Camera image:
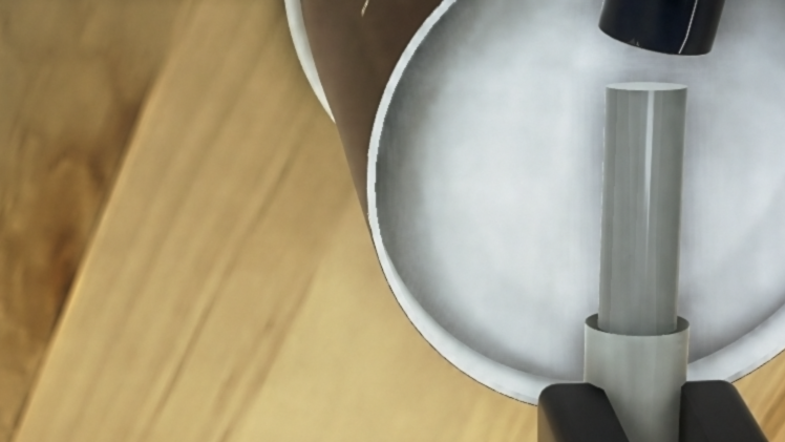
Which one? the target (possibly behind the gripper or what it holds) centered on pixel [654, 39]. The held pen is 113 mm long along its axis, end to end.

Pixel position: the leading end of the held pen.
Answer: (646, 86)
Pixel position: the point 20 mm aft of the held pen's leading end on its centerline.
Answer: (639, 265)
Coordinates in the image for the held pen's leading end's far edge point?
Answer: (648, 82)
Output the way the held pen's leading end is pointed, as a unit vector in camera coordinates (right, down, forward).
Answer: [-0.01, -0.96, -0.29]
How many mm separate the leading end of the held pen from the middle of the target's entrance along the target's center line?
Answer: 5.6 mm
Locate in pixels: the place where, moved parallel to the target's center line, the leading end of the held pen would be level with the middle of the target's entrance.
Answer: (658, 36)
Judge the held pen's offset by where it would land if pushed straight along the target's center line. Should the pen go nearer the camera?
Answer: Yes
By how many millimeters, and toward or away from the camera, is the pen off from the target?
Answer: 1.9 mm away from the camera.
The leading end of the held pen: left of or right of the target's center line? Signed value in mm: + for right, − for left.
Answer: 0.4
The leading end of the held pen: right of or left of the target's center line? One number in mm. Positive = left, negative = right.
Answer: -0.4
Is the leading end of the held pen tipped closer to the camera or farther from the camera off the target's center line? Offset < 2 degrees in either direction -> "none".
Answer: Farther
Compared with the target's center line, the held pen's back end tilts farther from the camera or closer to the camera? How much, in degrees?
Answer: 8 degrees closer
